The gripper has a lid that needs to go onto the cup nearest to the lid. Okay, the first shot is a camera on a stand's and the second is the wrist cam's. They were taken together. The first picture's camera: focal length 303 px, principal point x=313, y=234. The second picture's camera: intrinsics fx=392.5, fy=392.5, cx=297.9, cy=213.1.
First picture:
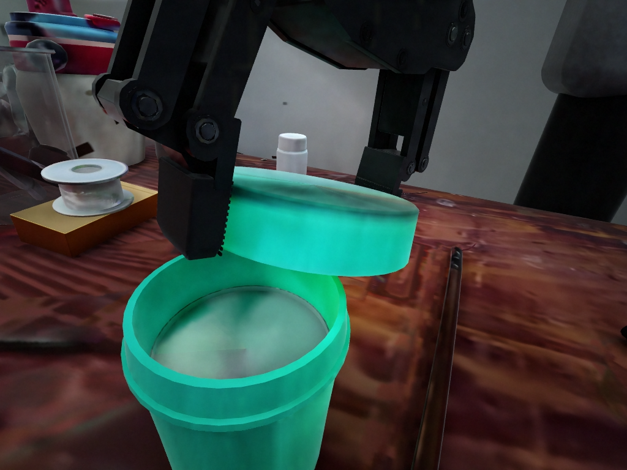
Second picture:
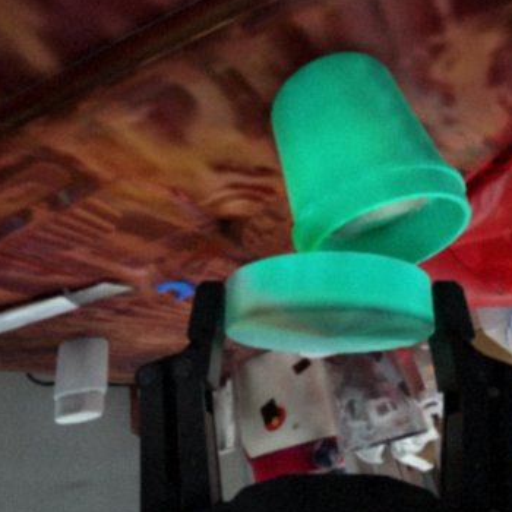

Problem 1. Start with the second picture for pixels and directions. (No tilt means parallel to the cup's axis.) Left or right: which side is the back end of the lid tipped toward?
Left

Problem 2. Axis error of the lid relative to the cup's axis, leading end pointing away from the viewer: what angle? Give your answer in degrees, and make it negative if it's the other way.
-1

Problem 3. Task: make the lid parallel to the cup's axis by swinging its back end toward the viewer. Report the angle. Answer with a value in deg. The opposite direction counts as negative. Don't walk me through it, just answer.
1

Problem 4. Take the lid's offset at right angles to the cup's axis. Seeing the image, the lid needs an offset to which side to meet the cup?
The right

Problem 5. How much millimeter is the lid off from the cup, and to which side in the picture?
25 mm to the left

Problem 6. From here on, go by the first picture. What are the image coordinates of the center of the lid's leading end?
x=305, y=232

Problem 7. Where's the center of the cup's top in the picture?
x=242, y=292

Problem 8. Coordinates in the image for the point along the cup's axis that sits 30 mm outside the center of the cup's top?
x=236, y=193

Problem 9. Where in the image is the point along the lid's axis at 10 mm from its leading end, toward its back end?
x=310, y=202

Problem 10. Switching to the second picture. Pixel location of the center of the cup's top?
x=387, y=244

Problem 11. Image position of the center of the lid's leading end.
x=326, y=289

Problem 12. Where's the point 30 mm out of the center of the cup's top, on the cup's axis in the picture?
x=421, y=327

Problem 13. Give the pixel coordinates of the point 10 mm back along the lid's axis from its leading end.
x=327, y=320

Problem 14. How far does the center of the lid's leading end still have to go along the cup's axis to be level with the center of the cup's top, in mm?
11 mm

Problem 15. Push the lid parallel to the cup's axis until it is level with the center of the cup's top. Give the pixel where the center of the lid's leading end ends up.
x=318, y=261

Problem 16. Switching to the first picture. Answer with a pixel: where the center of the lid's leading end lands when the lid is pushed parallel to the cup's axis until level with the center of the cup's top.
x=303, y=259
